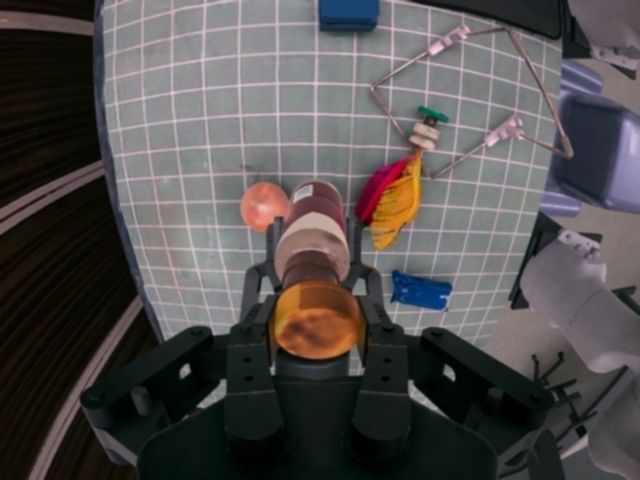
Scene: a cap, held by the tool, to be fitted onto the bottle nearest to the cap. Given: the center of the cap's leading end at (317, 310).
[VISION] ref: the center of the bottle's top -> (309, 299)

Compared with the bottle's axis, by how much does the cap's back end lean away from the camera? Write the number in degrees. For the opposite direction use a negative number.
7
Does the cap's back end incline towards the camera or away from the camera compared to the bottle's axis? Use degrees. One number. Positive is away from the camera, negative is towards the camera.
7
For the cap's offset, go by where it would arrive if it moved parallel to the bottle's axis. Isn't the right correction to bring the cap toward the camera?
No
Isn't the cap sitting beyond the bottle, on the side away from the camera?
No
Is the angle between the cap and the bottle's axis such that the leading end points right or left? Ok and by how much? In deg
Left, 1 degree
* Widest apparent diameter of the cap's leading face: 81 px
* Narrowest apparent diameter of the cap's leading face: 54 px
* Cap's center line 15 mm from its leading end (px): (317, 334)
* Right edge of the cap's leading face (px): (357, 310)
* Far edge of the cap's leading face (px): (316, 334)
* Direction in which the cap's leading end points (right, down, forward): [-0.01, -0.56, 0.83]
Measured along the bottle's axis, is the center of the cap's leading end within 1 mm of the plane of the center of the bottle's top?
No
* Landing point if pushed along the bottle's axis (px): (317, 273)
